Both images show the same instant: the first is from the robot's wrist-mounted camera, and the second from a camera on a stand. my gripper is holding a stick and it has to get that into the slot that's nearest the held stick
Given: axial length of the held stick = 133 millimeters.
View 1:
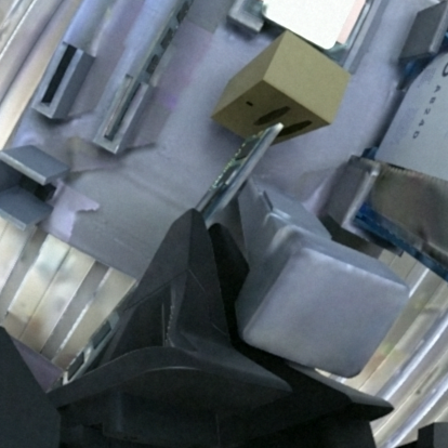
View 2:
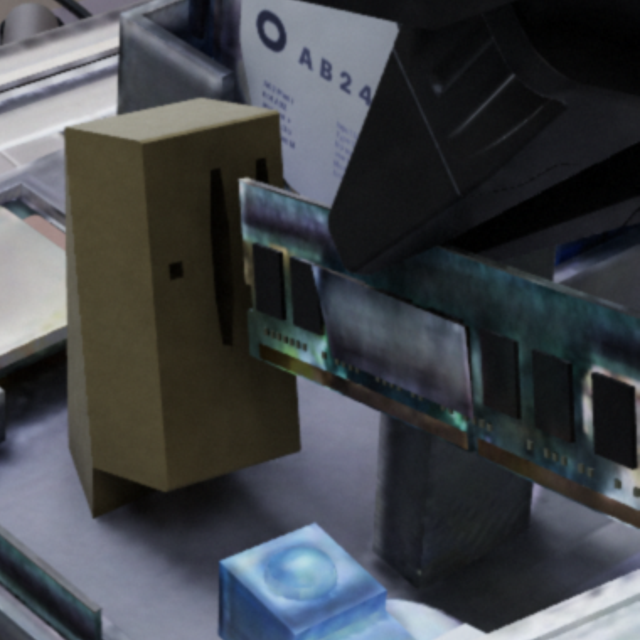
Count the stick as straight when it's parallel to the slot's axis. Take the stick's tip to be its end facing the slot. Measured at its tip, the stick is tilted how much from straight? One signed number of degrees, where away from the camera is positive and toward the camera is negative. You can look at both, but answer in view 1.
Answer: +3°

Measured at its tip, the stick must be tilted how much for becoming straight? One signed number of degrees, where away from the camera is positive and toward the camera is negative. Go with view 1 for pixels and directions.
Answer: -3°

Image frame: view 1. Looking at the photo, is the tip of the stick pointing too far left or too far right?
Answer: It's pointing too far right.
